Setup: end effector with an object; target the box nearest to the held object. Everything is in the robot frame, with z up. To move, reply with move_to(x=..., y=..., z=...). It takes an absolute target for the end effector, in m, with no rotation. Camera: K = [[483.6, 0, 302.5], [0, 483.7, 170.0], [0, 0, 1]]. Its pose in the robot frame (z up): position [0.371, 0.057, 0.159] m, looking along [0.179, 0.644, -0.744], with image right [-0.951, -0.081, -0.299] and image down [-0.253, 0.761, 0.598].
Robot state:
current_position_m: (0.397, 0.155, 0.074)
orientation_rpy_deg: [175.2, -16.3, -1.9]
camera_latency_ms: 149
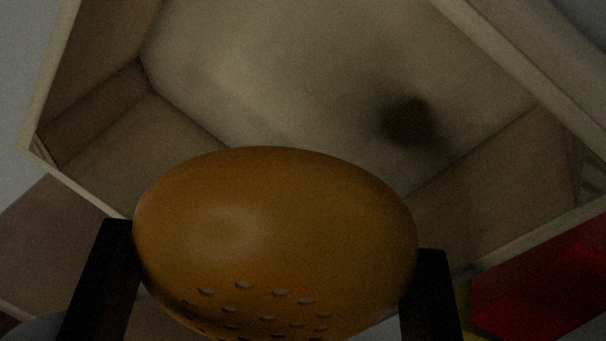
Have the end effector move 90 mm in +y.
move_to(x=0.397, y=0.245, z=0.074)

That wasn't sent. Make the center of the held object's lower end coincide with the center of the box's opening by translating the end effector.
move_to(x=0.408, y=0.143, z=0.057)

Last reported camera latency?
149 ms
